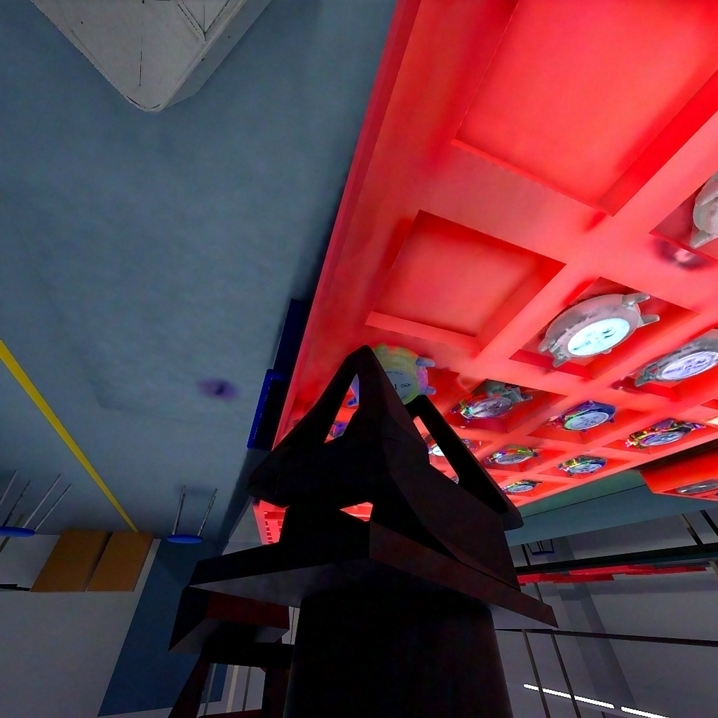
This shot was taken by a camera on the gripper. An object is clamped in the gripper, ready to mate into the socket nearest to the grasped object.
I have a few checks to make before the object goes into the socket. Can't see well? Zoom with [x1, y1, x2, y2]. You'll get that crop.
[190, 180, 530, 520]
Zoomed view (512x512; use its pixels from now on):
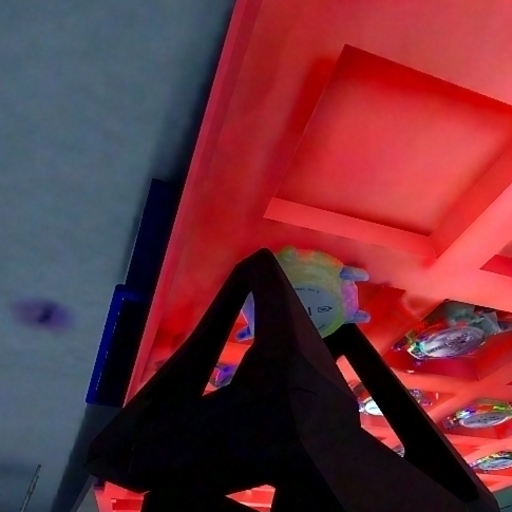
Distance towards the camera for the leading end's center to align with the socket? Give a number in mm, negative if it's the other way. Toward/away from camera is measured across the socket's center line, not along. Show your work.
Leading end at [296, 291], socket at [299, 316]
Gap along the axis ≈ 4.8 mm
Pushed straight in, it lands at [294, 281]
Its miss has a component of 34.3 px closer to the camera
Scale that way ≈ 1.46 px/mm
Offset = 34.3 / 1.46 = 23.5 mm
Final answer: -23.5
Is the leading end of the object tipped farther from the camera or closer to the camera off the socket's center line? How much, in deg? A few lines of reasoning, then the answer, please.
If it were straight, the object would be seen about 53° from end-on
It's seen about 43° from end-on
Its tail end leans 53 - 43 = 10° closer to the camera, so its leading end points farther from the camera
Final answer: Farther, 10°
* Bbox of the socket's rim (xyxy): [204, 255, 407, 359]
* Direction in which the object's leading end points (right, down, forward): [-0.03, -0.64, 0.77]
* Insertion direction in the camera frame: [-0.02, -0.76, 0.65]
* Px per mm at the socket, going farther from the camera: 1.3
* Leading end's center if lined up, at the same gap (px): [300, 325]
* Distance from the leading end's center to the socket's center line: 23.6 mm
